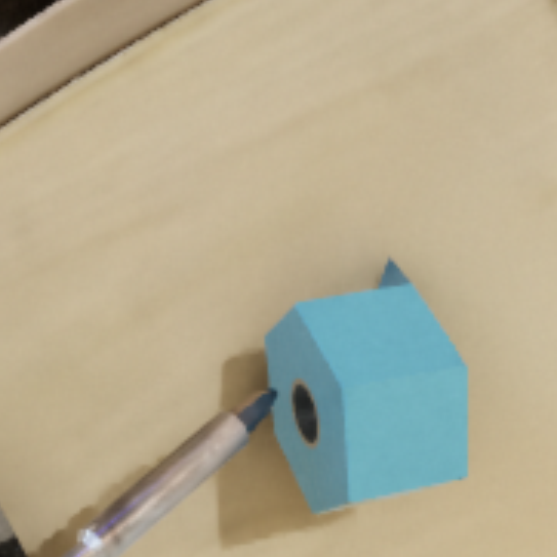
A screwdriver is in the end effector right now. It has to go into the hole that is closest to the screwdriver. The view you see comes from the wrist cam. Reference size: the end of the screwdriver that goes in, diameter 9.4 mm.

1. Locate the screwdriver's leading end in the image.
(274, 391)
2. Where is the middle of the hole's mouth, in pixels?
(305, 413)
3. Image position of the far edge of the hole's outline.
(295, 415)
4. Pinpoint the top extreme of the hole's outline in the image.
(298, 383)
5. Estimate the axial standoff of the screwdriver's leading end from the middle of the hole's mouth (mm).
5.8 mm
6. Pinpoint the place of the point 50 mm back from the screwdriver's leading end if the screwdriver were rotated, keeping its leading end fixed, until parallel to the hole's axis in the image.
(64, 437)
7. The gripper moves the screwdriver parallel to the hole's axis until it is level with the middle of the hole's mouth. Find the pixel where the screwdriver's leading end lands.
(297, 387)
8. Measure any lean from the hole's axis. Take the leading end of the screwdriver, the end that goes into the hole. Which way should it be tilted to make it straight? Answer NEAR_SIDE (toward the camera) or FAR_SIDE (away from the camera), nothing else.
NEAR_SIDE
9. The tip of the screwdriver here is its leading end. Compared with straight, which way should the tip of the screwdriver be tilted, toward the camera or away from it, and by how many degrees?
Toward the camera, 21°
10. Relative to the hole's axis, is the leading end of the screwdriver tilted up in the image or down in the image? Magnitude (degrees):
Up, 23°
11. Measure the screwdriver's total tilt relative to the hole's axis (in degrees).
31°
